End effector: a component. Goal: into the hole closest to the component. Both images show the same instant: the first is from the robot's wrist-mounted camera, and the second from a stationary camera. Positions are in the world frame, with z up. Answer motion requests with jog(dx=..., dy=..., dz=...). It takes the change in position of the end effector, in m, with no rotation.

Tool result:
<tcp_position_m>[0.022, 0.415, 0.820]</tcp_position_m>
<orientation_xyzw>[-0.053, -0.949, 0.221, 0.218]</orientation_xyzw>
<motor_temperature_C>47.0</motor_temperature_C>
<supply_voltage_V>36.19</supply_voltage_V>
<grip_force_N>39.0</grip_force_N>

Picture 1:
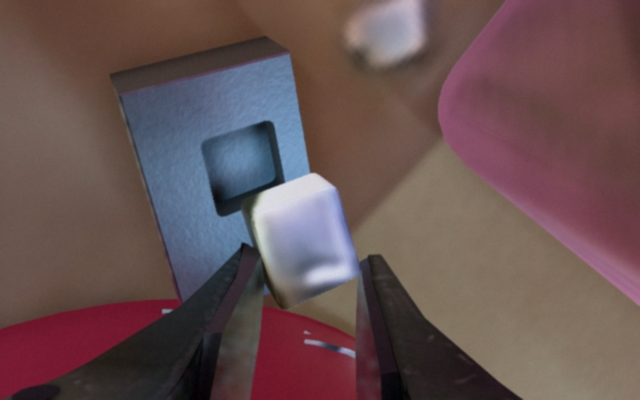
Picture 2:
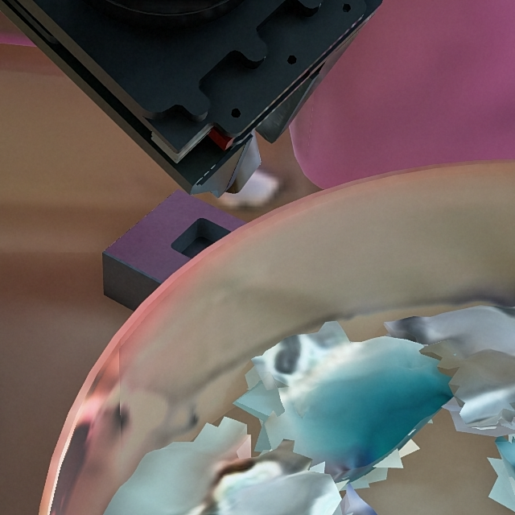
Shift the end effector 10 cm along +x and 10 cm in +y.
jog(dx=0.100, dy=0.100, dz=0.000)
